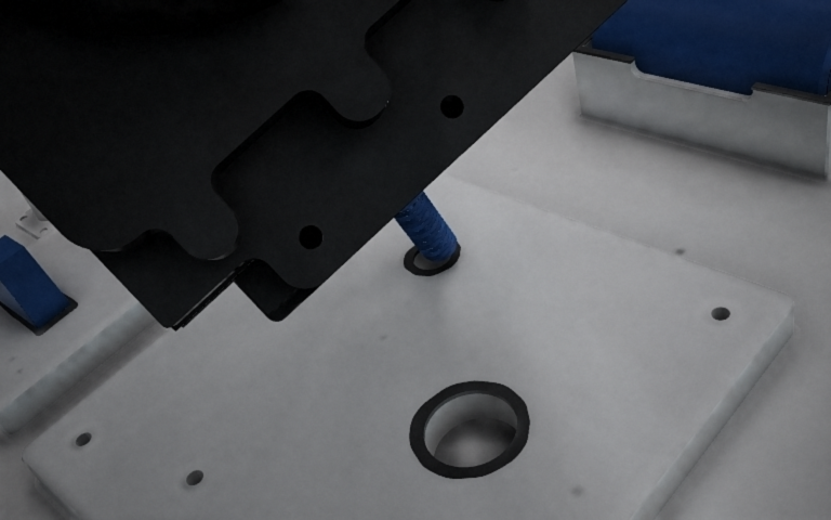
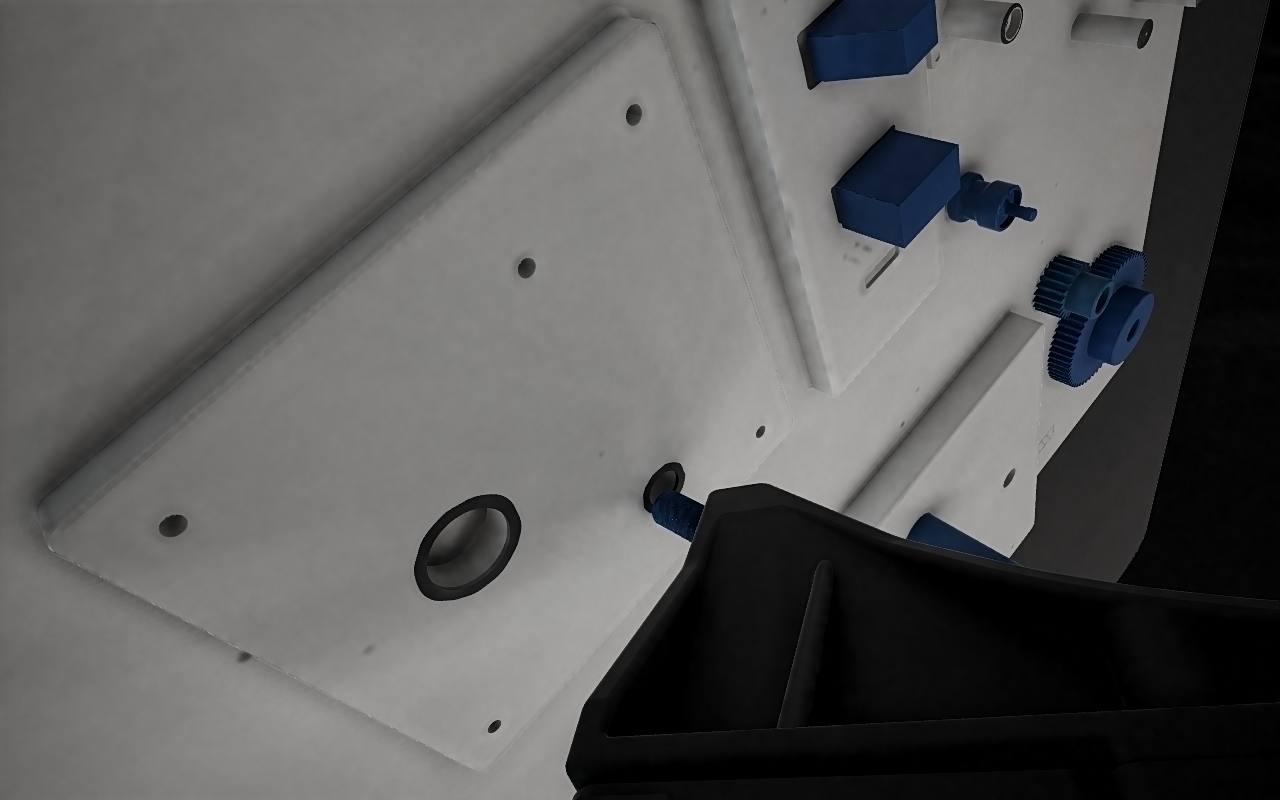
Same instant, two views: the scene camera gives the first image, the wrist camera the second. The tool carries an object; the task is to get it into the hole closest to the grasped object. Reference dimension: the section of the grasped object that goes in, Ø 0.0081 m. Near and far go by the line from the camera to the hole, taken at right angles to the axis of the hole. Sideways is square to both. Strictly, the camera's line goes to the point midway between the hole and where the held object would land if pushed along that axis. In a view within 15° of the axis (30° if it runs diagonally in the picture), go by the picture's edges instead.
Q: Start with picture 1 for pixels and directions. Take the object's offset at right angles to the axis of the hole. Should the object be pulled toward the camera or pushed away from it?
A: pushed
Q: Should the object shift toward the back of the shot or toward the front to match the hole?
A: Toward the back
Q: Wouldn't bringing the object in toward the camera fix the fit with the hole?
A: No
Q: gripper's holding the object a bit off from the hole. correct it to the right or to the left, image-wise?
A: to the left
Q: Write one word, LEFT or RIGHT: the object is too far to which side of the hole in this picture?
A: RIGHT
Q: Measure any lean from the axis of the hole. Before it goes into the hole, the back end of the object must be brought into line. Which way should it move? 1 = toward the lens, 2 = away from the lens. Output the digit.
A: 2
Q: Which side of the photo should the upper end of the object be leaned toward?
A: The right.
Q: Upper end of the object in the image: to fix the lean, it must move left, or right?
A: right
